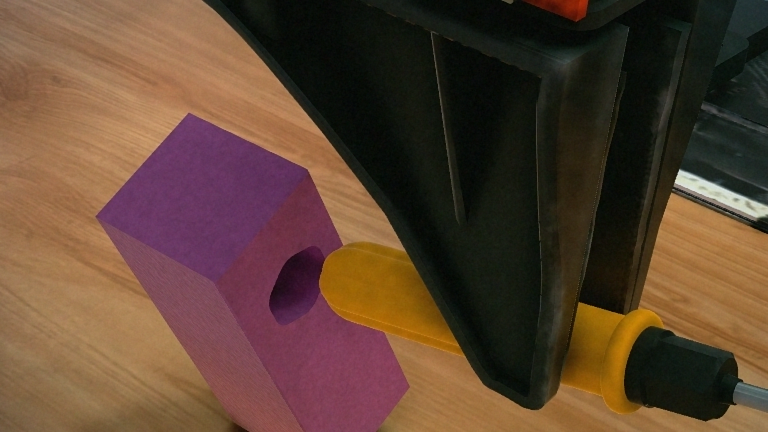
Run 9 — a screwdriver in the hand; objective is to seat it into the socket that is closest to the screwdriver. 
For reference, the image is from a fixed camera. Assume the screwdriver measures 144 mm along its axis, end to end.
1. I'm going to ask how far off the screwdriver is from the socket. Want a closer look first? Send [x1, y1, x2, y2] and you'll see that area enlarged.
[170, 90, 470, 390]
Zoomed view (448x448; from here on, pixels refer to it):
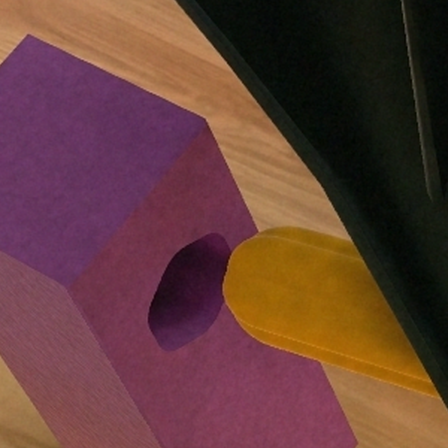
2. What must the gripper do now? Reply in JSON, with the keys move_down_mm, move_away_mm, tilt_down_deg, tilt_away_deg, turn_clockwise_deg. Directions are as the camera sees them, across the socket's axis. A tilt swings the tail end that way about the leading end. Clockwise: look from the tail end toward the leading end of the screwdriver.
{"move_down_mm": 5.6, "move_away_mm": 10.8, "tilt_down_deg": 9, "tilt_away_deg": 5, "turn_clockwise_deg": 0}
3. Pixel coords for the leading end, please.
(238, 272)
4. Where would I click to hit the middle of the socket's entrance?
(192, 292)
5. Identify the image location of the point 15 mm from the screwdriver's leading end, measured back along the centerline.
(324, 297)
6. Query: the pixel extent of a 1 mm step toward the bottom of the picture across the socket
6.8
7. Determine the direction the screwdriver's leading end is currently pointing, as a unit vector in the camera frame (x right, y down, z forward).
[-0.80, -0.21, 0.57]
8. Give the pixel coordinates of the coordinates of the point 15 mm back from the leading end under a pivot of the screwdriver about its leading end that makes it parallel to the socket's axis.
(321, 315)
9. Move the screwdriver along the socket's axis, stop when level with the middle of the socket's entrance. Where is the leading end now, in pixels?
(174, 238)
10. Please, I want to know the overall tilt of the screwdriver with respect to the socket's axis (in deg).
10 degrees
